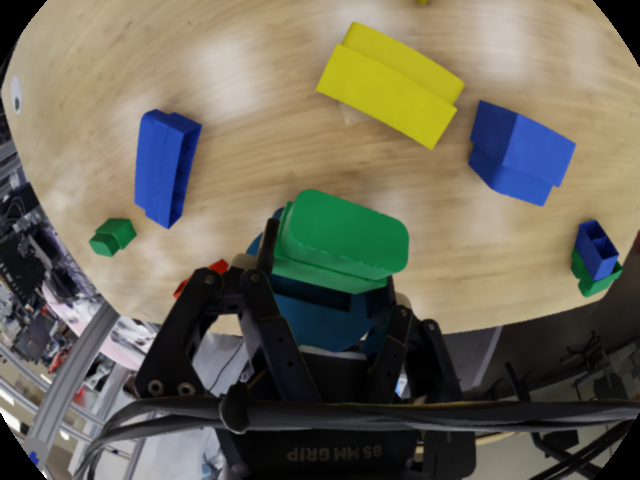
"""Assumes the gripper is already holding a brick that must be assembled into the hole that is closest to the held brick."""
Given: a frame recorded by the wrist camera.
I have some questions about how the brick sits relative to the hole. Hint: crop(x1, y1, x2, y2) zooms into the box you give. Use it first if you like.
crop(200, 160, 370, 330)
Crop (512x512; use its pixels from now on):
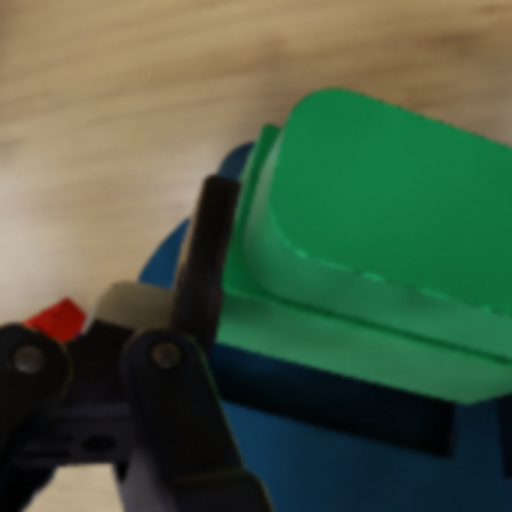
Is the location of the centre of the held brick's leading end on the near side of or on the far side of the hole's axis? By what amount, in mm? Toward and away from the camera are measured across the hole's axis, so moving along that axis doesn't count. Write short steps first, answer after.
Leading end at (351, 304), hole at (339, 363)
Gap along the axis ≈ 26.6 mm
Pushed straight in, it lands at (340, 342)
Its miss has a component of 20.7 px to the far side
Scale that way ≈ 3.81 px/mm
Offset = 20.7 / 3.81 = 5.4 mm
So: Far side, 5.4 mm
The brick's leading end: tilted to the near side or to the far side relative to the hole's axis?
Far side
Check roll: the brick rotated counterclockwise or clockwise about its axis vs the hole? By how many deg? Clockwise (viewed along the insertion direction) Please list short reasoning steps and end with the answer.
Across its leading end, its midline runs from (211, 265) to (479, 339)
Matched to the hole, that would run from (214, 256) to (478, 347)
So it's rolled about 4° counterclockwise
So: Counterclockwise, 4°
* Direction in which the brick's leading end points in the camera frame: [-0.32, 0.31, 0.90]
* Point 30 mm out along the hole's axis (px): (351, 323)
